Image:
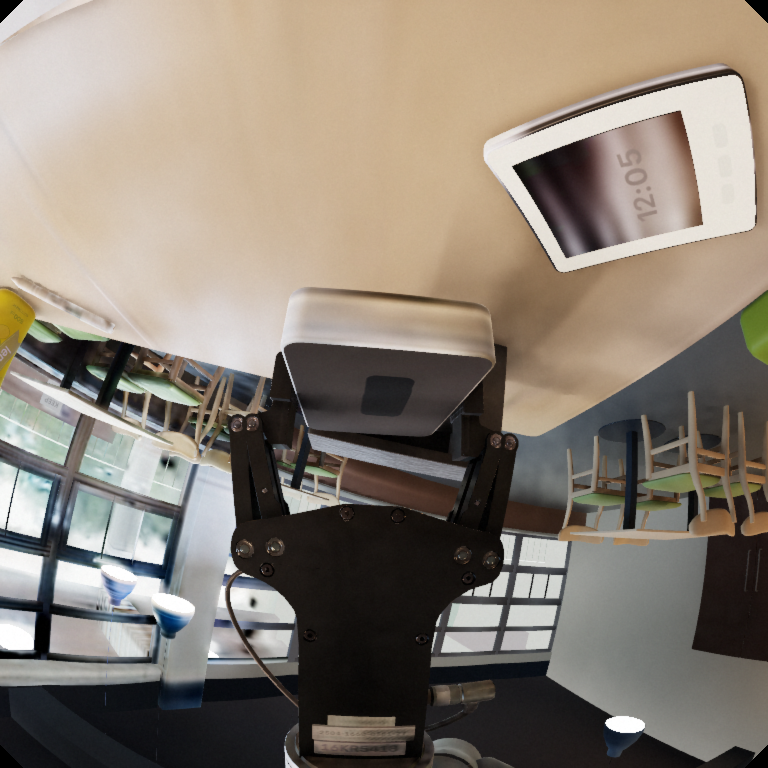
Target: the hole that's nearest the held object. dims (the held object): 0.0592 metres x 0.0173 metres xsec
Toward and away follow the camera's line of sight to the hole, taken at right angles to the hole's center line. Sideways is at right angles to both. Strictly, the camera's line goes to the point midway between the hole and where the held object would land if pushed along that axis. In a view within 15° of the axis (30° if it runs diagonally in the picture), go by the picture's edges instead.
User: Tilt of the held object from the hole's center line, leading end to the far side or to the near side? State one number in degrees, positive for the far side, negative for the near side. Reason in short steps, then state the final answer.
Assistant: Leading end at x=370, y=416
50 mm back along its center line: x=380, y=376
If it were straight, that would be at x=383, y=378
The difference has a component of 0.6 px to the far side
At about 2.6 px/mm, that's 0.6 / 2.6 = 0.2 mm
Its tail end leans asin(0.2 / 50) = 0° that way
Final answer: 0

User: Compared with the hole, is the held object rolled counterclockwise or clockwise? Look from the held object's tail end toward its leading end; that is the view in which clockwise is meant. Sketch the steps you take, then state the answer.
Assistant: Across its leading end, its midline runs from x=314, y=412 to x=425, y=420
Matched to the hole, that would run from x=316, y=404 to x=424, y=428
So it's rolled about 9° counterclockwise
Final answer: Counterclockwise
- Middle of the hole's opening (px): x=408, y=424
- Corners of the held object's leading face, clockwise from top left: x=316, y=396, x=425, y=403, x=424, y=437, x=312, y=430
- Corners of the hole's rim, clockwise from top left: x=352, y=391, x=469, y=419, x=464, y=456, x=342, y=430
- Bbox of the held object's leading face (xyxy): [312, 396, 425, 437]
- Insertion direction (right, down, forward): [-0.13, 0.36, 0.93]
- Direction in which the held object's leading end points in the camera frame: [-0.11, 0.37, 0.92]
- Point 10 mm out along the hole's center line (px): x=413, y=419
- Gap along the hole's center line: 2.7 mm
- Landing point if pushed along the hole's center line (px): x=369, y=418
